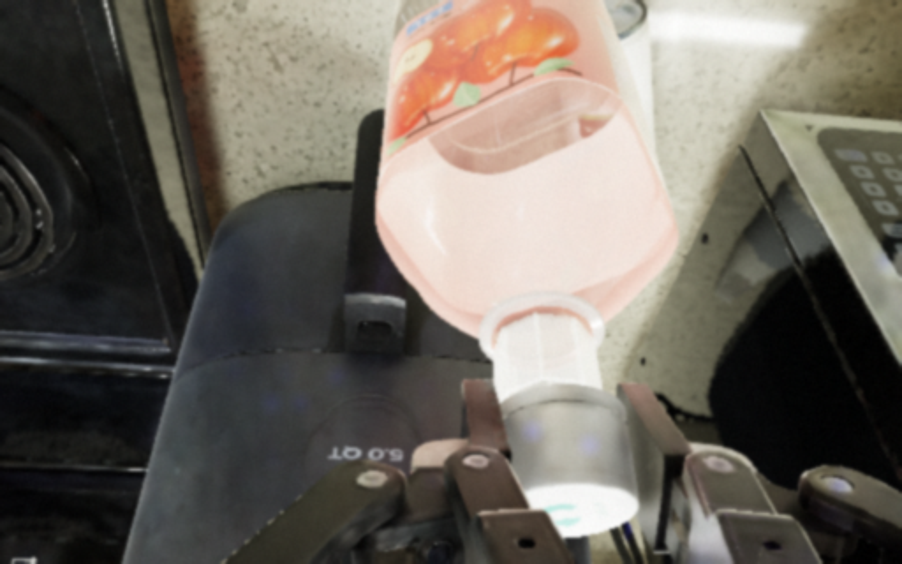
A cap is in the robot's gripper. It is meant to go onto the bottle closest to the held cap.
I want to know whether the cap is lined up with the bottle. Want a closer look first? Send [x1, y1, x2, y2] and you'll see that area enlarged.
[460, 334, 690, 564]
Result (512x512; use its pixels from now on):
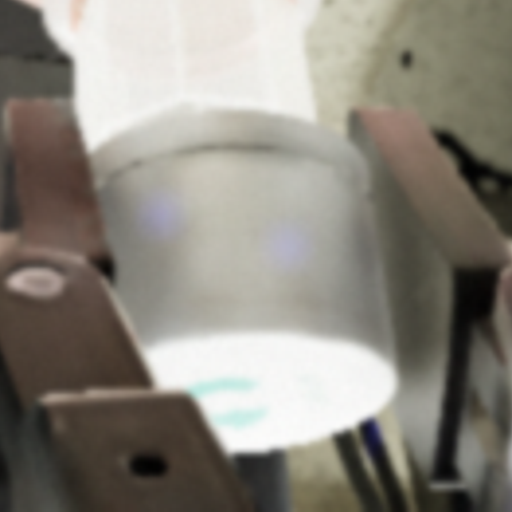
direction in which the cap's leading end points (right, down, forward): [-0.01, -0.77, 0.64]
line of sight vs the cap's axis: 61.7°
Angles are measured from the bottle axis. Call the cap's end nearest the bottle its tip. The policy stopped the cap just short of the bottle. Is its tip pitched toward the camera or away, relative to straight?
Its tip is pitched toward the camera.
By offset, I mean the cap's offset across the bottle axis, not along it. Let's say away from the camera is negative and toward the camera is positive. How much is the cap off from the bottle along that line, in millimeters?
+2.5 mm
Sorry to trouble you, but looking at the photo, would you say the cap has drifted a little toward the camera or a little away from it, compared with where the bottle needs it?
toward
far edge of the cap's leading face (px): [224, 251]
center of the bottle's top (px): [199, 164]
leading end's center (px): [216, 184]
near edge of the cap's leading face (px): [207, 106]
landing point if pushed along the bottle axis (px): [212, 149]
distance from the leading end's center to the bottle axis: 2.9 mm
